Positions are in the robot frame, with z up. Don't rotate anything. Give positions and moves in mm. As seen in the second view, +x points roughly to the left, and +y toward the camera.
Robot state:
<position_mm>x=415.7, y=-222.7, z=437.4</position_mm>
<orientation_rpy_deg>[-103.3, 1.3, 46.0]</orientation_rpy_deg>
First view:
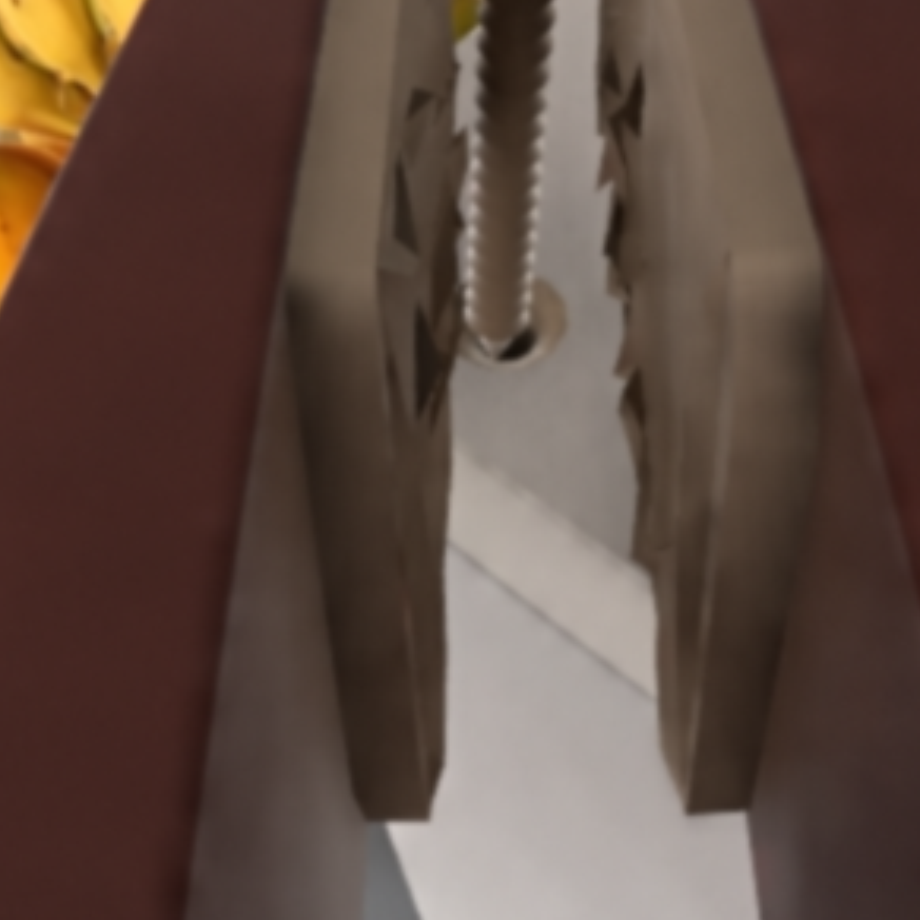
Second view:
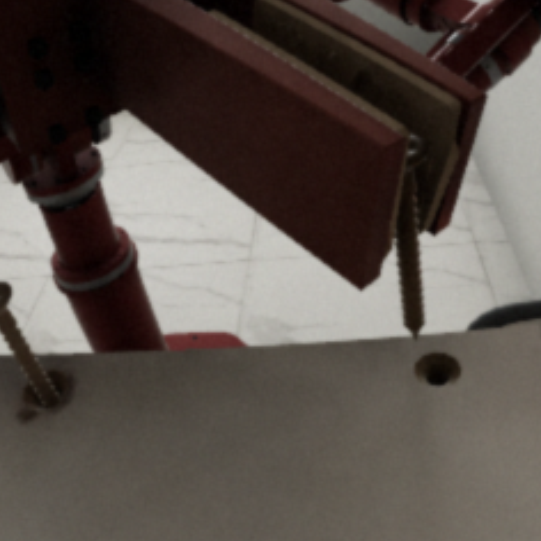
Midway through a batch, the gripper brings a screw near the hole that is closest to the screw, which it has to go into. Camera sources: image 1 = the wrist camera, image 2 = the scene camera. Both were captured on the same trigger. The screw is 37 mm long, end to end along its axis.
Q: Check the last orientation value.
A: [-103.3, 1.3, 46.0]
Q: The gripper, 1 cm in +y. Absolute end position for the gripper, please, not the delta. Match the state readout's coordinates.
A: x=415.7, y=-212.7, z=437.4
